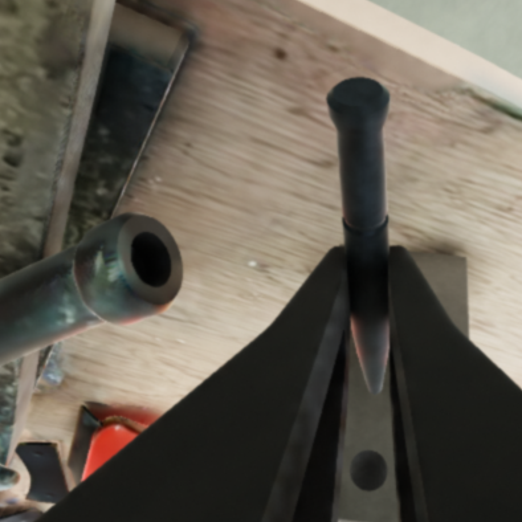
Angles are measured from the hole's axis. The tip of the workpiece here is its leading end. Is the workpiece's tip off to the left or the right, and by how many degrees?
The right, 4.0°
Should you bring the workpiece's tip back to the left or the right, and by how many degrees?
The left, 4.0°
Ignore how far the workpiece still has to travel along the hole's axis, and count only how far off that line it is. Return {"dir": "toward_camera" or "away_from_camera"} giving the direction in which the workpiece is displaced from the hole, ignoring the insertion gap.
{"dir": "away_from_camera"}
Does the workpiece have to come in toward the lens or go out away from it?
in
